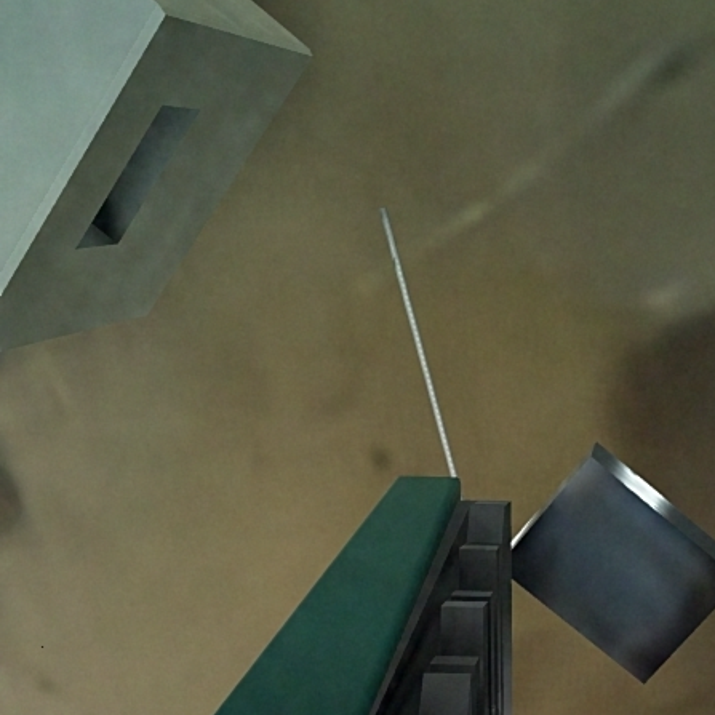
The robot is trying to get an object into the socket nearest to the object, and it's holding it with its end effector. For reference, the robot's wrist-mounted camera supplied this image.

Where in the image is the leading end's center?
[547, 503]
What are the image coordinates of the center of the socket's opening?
[138, 178]
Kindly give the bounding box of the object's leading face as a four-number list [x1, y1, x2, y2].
[496, 441, 596, 567]
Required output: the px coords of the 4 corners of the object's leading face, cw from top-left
[596, 441], [590, 456], [496, 567], [507, 547]
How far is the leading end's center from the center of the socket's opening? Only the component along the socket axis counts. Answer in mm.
35.0 mm
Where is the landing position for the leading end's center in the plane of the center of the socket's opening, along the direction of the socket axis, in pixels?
[116, 159]
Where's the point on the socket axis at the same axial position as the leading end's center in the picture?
[543, 501]
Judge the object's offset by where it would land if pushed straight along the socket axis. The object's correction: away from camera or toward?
Away from the camera.
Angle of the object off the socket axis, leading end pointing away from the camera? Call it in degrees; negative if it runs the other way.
-1
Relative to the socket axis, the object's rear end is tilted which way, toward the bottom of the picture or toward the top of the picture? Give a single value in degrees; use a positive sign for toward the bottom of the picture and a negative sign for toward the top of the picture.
1
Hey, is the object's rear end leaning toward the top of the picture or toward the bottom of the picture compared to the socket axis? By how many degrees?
down, 1°
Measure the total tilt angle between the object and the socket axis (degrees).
1°
